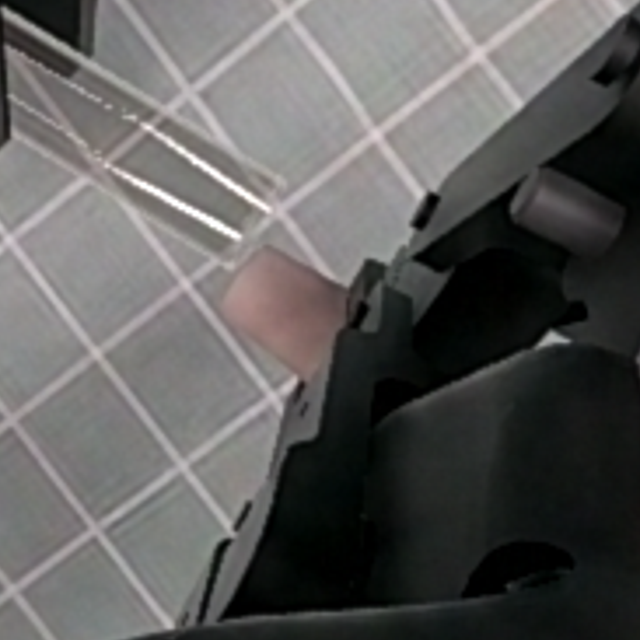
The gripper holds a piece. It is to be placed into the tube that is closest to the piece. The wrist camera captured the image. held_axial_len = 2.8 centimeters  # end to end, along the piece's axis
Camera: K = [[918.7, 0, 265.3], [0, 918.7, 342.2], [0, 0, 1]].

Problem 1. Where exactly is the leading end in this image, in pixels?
[242, 277]
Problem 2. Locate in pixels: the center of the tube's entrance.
[258, 225]
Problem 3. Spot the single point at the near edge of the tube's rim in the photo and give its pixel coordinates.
[254, 221]
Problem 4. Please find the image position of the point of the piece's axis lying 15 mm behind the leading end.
[310, 323]
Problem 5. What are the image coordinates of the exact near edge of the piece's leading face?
[235, 275]
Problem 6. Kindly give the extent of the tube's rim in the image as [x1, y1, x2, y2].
[233, 185, 283, 264]
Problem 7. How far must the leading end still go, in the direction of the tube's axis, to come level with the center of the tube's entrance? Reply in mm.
2.4 mm
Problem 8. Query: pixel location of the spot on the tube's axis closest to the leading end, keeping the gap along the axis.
[269, 232]
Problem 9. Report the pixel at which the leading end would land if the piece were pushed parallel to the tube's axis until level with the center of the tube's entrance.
[230, 270]
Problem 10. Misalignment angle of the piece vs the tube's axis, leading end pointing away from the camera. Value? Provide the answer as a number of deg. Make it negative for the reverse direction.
3
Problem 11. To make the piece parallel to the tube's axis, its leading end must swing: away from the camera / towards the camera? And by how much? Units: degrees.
towards, 3°
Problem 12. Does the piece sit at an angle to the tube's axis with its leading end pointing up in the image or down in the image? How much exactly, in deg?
up, 2°
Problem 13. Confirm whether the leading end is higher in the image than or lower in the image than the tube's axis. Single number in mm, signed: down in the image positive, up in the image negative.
9.5
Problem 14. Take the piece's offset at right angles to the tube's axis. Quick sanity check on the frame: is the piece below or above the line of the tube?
Below
